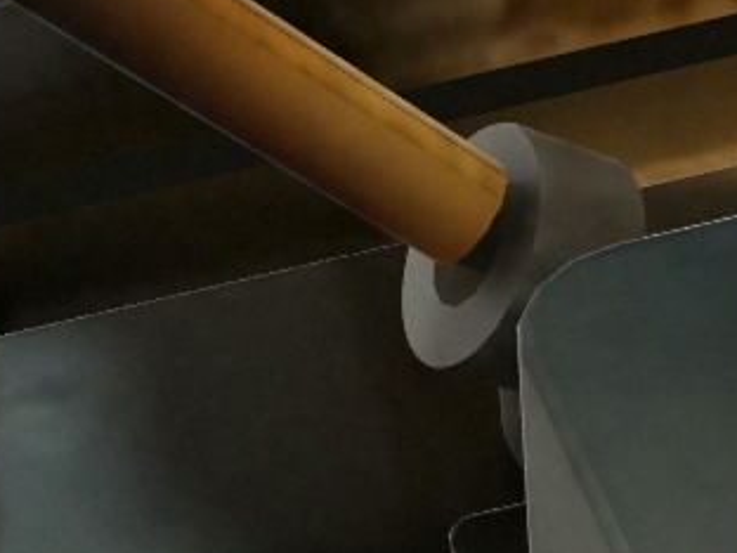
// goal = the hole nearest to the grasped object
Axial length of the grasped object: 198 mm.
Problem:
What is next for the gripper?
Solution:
Tilt the grasped object's rear end 13 degrees down in the image and 5 degrees toward the camera, pivoting on its leading end. Shift the grasped object 3.5 mm down in the image and 6.0 mm away from the camera. Then push it straight in.
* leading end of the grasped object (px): (469, 214)
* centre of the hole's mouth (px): (466, 246)
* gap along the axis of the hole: 4.1 mm
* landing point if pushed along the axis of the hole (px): (500, 224)
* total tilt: 14 degrees
